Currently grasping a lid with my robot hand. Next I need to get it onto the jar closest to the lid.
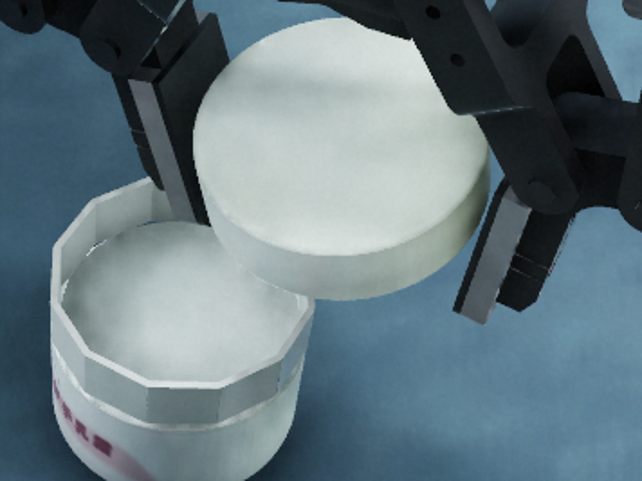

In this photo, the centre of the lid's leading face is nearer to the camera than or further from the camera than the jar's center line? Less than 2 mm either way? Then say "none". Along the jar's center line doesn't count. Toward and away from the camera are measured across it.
further
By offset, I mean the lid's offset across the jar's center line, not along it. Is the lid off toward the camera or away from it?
away
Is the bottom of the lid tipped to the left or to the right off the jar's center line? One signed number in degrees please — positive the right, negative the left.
11
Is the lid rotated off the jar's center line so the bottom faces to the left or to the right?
right
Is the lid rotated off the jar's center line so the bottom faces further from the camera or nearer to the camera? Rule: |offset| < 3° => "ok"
further
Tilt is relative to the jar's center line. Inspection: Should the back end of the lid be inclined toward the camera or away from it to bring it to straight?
The back end should be inclined 4° away from the camera.
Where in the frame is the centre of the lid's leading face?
(347, 180)
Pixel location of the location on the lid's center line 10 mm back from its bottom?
(343, 148)
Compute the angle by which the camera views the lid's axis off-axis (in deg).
36°
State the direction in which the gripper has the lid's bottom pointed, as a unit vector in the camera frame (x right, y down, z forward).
[0.02, 0.53, 0.85]
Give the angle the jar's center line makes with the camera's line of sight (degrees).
36°
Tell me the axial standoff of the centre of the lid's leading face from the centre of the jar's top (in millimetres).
26 mm
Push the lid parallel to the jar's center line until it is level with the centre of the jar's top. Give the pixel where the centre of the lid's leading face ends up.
(332, 262)
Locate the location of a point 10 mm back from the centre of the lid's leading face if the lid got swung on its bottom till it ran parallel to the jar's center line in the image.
(354, 146)
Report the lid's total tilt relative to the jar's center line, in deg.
12°
